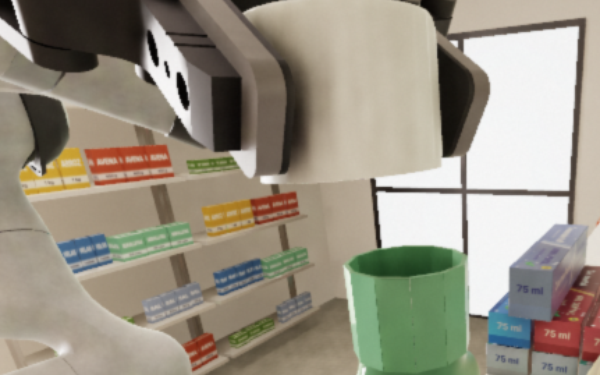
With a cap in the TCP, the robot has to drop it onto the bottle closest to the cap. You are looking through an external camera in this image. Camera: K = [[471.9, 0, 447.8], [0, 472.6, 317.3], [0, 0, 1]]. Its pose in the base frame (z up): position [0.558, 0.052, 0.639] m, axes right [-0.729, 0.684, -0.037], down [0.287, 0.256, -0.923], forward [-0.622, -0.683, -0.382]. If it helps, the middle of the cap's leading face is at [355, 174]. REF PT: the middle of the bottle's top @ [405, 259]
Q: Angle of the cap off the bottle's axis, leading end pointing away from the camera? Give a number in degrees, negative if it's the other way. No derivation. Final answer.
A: -1
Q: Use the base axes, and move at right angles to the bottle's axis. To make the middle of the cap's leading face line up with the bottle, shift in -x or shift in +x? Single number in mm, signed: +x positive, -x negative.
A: -20
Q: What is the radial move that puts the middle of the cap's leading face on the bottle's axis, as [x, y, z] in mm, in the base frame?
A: [-20.5, -9.2, 0.0]
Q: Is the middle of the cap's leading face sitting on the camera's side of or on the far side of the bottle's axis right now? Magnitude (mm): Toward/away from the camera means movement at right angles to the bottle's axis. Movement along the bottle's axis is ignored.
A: camera's side, 19 mm
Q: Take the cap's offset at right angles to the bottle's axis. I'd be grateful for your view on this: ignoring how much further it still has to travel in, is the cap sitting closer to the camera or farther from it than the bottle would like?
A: closer
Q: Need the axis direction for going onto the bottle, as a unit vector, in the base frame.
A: [0.00, 0.00, -1.00]
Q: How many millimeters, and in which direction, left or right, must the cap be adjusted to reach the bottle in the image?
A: 12 mm, right
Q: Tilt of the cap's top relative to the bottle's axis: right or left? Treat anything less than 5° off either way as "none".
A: none
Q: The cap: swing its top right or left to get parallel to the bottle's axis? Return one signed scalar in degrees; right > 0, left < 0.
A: +1
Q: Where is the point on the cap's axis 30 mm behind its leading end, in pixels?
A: [336, 31]
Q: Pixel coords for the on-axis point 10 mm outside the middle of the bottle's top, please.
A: [403, 227]
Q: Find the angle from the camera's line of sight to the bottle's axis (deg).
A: 75°
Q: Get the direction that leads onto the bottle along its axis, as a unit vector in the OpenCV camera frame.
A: [0.04, 0.92, 0.38]
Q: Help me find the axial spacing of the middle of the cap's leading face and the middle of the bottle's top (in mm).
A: 27 mm
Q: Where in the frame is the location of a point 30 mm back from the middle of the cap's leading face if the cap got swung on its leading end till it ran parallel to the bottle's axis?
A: [339, 30]
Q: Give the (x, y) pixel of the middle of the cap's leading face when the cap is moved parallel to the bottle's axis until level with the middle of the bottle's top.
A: [366, 282]
